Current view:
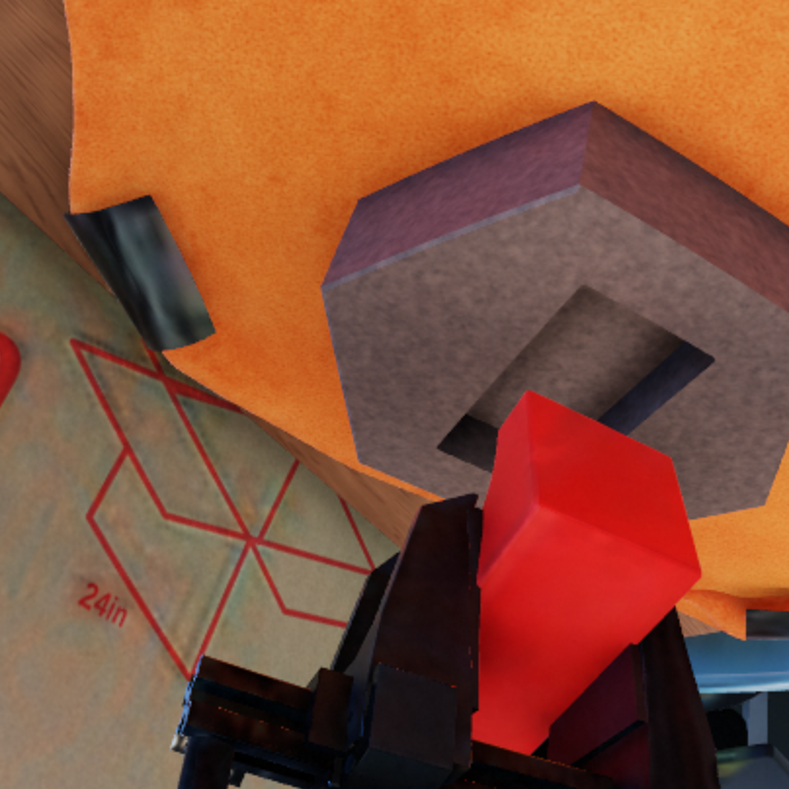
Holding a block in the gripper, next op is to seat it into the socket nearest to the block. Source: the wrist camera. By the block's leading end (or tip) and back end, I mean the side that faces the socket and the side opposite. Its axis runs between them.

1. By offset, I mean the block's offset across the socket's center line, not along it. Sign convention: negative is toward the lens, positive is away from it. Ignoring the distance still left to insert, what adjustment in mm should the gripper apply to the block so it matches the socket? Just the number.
-2

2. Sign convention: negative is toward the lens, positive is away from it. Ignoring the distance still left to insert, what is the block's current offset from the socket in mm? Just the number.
2

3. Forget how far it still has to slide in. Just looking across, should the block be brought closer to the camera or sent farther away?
closer

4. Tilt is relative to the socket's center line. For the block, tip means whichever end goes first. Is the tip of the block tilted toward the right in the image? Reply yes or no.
no

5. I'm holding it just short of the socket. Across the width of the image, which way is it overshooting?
To the left.

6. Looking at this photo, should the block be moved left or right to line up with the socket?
It should be moved right.

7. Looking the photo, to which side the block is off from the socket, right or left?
Left

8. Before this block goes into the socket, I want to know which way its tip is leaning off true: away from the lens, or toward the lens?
Away from the lens

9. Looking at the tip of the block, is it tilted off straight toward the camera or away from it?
Away
